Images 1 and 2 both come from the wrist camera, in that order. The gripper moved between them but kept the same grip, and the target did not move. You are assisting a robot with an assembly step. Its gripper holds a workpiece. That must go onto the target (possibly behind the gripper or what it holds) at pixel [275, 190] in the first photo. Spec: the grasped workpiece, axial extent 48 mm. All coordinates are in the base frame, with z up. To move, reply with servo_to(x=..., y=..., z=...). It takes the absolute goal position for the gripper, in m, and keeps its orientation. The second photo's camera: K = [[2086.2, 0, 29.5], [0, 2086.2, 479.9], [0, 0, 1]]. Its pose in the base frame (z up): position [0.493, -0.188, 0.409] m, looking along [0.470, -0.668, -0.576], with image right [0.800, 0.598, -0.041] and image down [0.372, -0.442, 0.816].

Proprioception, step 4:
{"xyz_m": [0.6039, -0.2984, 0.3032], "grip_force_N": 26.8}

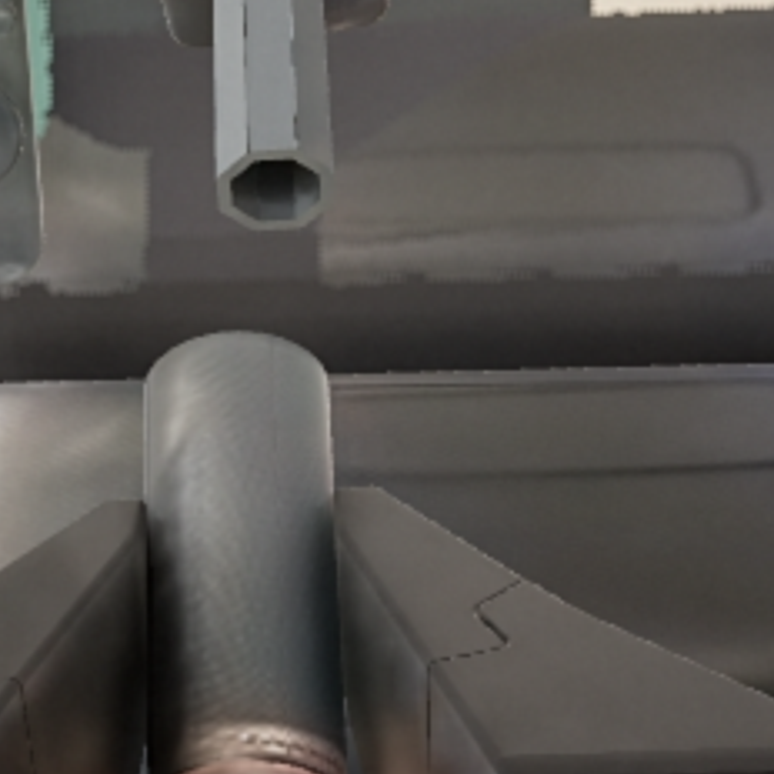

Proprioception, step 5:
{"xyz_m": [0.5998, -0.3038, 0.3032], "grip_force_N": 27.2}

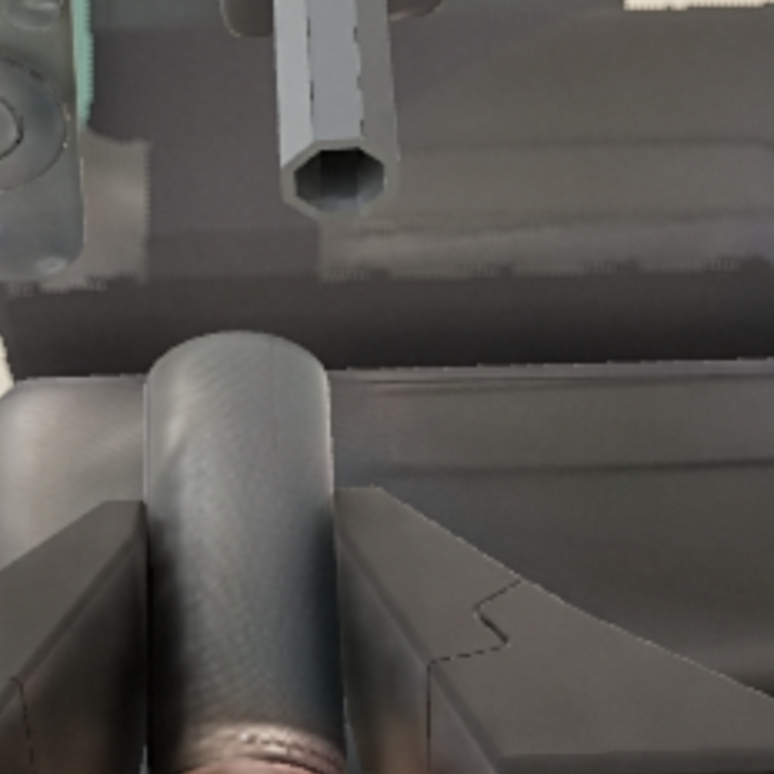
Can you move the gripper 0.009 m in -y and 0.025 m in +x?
servo_to(x=0.6248, y=-0.3128, z=0.3032)

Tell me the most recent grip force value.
27.2 N

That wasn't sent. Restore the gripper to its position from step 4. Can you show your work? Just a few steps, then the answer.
Now at [0.5998, -0.3038, 0.3032]
Move by [0.0041, 0.0054, 0.0000]
x: 0.5998 + 0.0041 = 0.6039
y: -0.3038 + 0.0054 = -0.2984
z: 0.3032 + 0.0000 = 0.3032
Final answer: servo_to(x=0.6039, y=-0.2984, z=0.3032)
